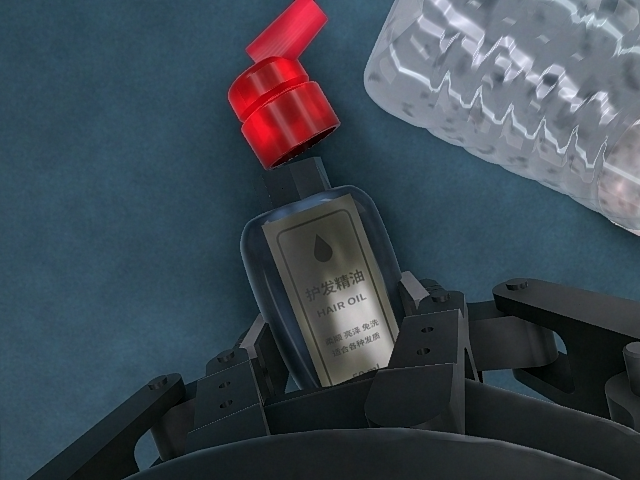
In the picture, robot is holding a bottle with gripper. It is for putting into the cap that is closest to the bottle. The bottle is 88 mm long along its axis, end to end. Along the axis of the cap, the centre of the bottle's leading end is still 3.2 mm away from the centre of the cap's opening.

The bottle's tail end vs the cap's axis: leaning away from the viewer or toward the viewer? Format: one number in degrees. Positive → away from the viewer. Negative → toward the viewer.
-1

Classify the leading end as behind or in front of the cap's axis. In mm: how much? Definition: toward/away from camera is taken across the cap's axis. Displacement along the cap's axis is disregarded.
Can't tell exactly from this view: probably between 9 mm in front and 6 mm behind. A closer look or another angle would help.
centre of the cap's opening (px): (303, 147)
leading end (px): (286, 168)
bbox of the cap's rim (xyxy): [270, 126, 336, 167]
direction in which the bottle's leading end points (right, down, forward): [-0.34, -0.93, -0.11]
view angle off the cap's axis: 84°
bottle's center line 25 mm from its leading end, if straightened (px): (322, 227)
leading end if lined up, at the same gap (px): (307, 155)
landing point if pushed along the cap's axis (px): (281, 160)
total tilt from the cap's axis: 11°
